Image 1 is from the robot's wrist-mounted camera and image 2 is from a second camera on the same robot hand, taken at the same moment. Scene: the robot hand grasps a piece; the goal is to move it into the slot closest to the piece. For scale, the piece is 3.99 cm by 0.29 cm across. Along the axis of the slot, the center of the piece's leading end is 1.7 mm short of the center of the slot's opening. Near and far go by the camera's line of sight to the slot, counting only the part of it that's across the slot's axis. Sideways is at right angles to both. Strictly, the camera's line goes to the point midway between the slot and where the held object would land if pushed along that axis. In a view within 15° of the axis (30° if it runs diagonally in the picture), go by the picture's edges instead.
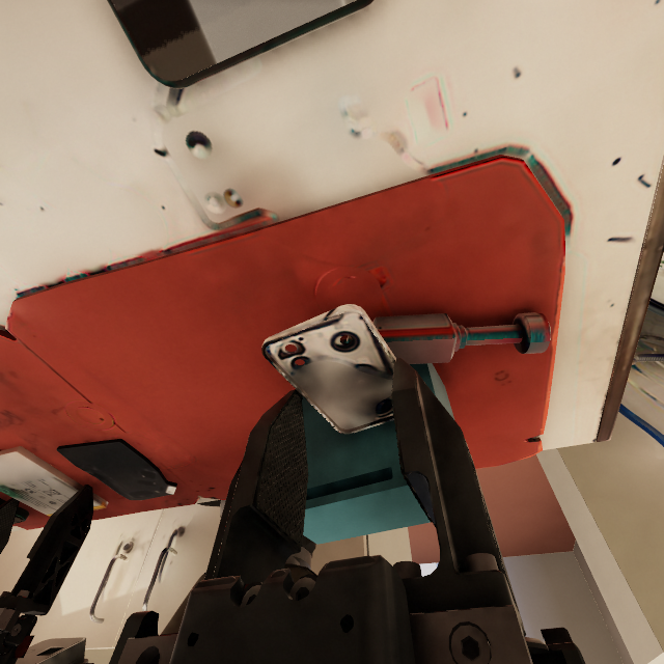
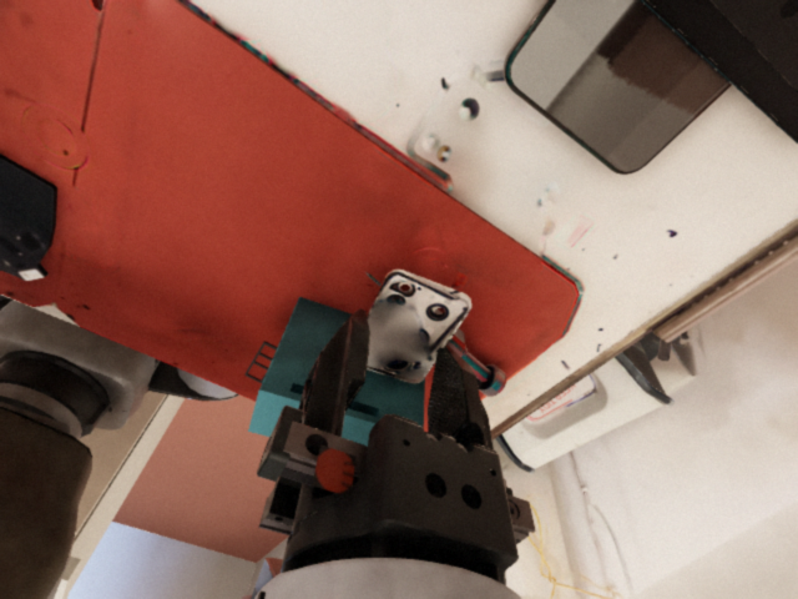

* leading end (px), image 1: [383, 421]
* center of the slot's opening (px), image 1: [344, 484]
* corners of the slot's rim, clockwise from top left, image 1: [301, 490], [391, 466], [393, 478], [300, 501]
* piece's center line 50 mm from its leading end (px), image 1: [324, 347]
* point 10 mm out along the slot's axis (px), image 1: [332, 473]
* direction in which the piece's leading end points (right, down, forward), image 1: [0.49, 0.66, 0.57]
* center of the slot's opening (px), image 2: [335, 400]
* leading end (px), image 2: [383, 373]
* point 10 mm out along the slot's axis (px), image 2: [341, 387]
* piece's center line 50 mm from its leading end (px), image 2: [422, 305]
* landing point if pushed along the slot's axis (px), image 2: [382, 375]
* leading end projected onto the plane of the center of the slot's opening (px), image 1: [384, 423]

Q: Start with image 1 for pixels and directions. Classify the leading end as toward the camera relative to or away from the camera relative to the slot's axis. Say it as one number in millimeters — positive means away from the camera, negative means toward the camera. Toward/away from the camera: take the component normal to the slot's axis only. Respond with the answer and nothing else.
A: 7

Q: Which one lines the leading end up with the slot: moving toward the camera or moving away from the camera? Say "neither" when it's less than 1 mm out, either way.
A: toward

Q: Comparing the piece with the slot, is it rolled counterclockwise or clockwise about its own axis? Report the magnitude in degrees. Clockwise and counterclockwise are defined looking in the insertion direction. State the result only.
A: counterclockwise, 1°

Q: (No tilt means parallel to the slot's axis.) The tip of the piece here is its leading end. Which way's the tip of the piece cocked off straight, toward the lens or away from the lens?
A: Away

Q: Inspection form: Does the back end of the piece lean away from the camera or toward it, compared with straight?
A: The back end leans 2° toward the camera.

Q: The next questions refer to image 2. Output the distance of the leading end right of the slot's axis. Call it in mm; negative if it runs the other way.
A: 14

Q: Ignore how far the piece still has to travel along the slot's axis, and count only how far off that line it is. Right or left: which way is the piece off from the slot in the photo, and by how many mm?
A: Right, 14 mm
